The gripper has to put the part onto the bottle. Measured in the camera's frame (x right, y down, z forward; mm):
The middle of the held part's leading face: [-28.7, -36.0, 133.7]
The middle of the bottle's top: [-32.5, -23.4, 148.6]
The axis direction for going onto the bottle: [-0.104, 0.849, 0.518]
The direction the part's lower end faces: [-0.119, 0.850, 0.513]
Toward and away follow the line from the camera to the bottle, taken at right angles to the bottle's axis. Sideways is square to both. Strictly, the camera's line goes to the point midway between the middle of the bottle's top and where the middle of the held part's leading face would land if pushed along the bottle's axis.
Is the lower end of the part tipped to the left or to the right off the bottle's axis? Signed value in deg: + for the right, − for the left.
-1
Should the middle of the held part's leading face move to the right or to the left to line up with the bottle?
left
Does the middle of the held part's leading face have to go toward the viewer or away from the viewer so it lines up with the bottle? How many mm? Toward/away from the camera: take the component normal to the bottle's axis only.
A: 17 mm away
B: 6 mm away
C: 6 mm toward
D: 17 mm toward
B
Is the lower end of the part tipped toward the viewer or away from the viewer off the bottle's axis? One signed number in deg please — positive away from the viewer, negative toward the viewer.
0
